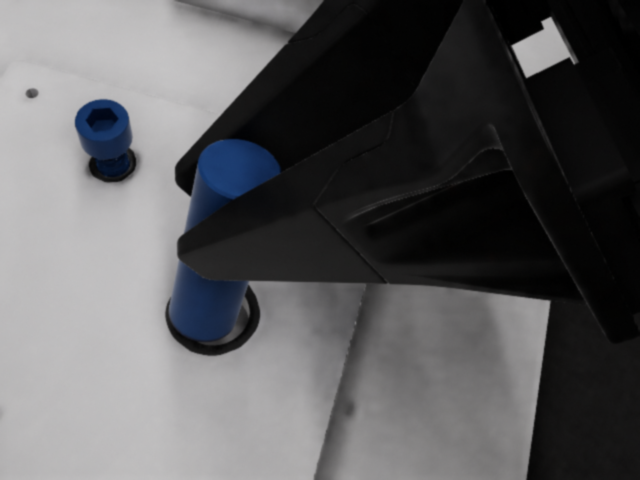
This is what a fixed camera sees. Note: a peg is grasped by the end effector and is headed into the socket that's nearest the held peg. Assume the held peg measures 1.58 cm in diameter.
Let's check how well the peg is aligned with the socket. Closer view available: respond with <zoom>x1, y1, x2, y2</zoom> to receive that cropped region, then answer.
<zoom>10, 100, 350, 440</zoom>
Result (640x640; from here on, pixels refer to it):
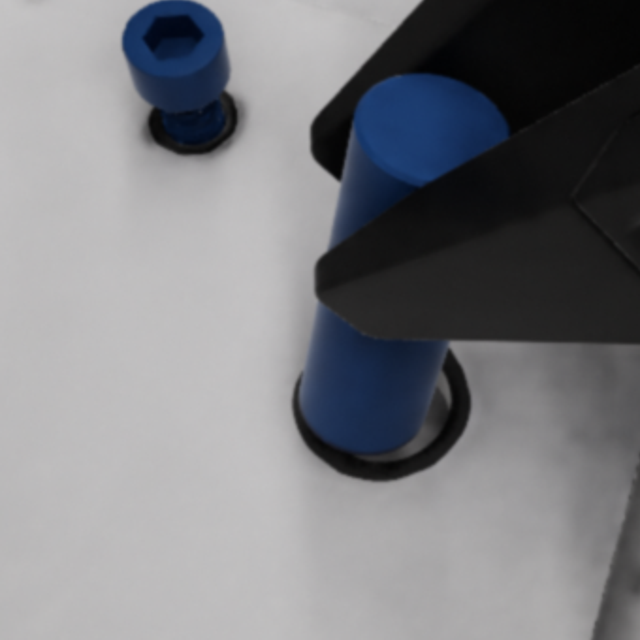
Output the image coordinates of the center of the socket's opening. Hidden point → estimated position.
[383, 398]
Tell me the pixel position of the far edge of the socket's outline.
[377, 337]
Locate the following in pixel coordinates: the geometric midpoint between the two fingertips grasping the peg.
[341, 243]
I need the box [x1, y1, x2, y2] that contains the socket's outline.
[315, 338, 450, 461]
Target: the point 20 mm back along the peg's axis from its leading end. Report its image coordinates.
[388, 305]
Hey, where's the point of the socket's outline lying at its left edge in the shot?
[315, 405]
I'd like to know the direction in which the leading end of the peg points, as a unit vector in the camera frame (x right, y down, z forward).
[-0.25, 0.62, 0.74]
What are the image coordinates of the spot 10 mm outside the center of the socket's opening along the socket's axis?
[381, 365]
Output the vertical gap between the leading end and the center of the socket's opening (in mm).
3
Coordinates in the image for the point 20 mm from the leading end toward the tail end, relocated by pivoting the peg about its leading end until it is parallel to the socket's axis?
[355, 332]
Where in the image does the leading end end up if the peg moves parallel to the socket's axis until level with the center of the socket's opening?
[364, 411]
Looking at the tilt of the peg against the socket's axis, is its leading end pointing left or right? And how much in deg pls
11.3° left
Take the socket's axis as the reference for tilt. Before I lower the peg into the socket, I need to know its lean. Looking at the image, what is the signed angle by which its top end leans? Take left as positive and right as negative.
-11.3°
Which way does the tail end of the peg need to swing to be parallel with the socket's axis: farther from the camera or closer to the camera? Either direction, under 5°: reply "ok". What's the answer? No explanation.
Closer
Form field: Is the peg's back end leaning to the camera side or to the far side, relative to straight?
The back end leans 9.7° to the far side.
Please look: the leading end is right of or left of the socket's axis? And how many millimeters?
3 mm left
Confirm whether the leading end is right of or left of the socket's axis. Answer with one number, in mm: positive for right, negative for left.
-3
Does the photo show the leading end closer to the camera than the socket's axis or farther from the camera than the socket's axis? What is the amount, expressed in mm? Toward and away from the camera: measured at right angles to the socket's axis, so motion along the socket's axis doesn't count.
1 mm closer
